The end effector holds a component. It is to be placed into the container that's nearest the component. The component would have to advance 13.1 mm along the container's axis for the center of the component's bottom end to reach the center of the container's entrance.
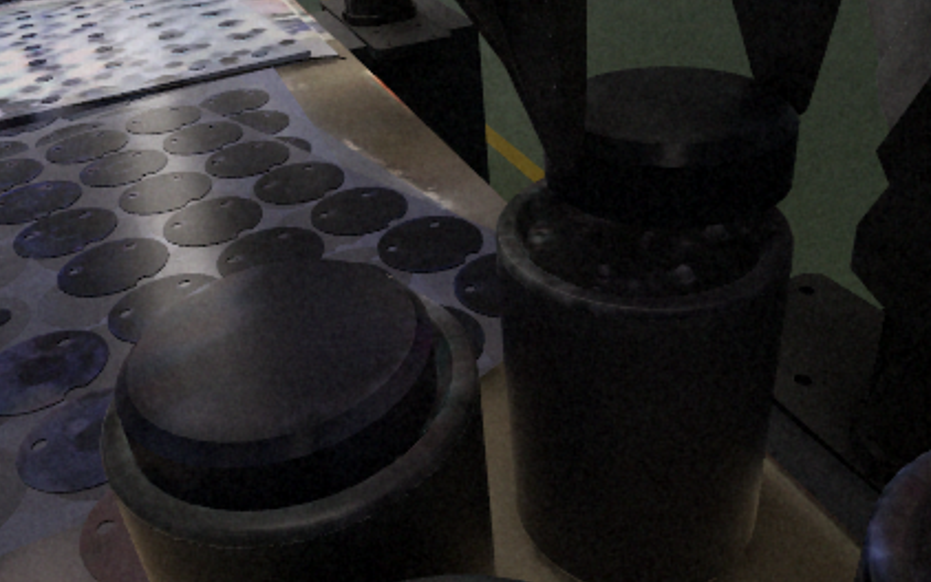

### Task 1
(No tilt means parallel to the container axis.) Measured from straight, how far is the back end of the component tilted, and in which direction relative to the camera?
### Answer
2°, away from the camera

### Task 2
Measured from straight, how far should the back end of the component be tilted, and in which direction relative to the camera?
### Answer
2°, toward the camera

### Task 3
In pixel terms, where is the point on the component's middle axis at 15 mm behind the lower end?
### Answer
(666, 111)

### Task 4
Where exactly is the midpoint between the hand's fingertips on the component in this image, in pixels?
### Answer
(688, 140)

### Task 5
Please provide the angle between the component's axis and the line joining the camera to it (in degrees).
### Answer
65°

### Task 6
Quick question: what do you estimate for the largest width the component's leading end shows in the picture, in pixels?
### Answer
247 px

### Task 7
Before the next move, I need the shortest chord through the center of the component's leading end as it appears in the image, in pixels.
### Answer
103 px

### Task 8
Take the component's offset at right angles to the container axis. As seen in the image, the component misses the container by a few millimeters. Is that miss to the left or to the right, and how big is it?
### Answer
To the right, 5.5 mm

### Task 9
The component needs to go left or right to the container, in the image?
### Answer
Left

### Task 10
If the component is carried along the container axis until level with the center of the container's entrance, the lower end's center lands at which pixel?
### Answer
(662, 216)

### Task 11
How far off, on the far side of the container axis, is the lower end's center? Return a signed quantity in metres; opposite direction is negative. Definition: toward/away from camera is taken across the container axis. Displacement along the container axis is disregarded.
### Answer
0.0034

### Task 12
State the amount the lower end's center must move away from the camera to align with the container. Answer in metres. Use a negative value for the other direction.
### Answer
-0.0034

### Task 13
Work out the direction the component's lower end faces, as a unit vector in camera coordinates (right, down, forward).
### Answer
[0.07, 0.89, 0.45]
